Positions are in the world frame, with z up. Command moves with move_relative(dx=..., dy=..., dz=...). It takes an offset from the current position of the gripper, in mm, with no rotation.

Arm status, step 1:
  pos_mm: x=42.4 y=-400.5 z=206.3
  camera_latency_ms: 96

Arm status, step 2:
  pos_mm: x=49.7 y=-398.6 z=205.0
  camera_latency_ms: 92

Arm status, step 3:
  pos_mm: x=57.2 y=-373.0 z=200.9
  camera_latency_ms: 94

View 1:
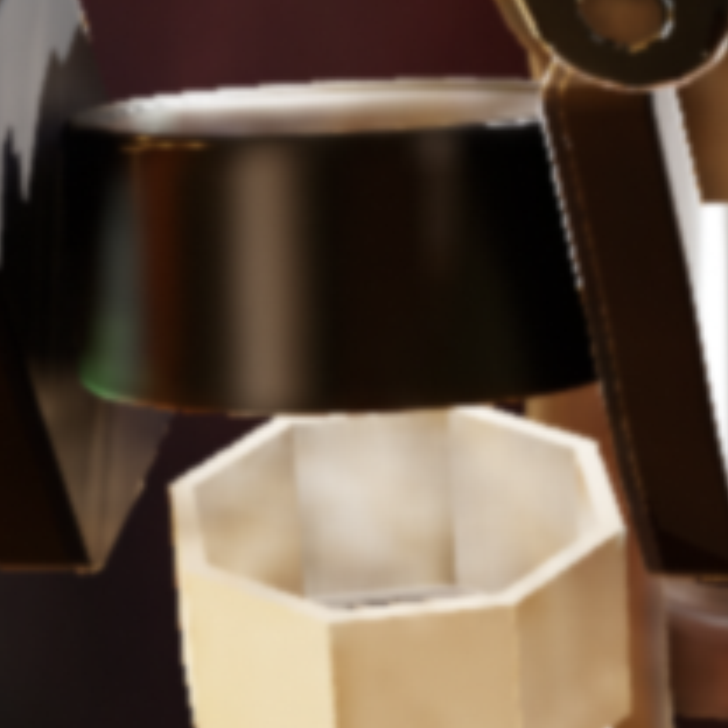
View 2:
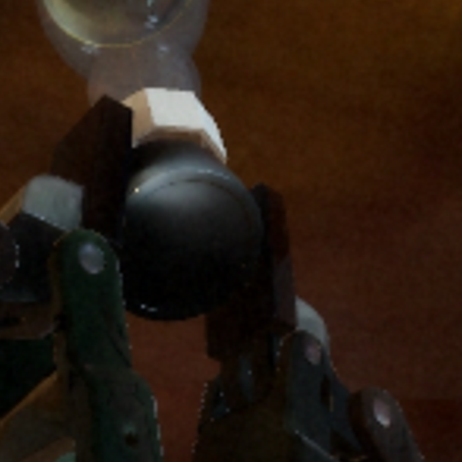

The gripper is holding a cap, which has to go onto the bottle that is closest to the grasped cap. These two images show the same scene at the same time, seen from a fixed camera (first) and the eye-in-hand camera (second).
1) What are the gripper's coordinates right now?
x=57.2 y=-373.0 z=200.9
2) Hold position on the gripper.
move_relative(dx=0.0, dy=0.0, dz=0.0)
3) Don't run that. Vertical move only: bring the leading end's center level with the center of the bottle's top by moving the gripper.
move_relative(dx=0.0, dy=0.0, dz=-10.6)
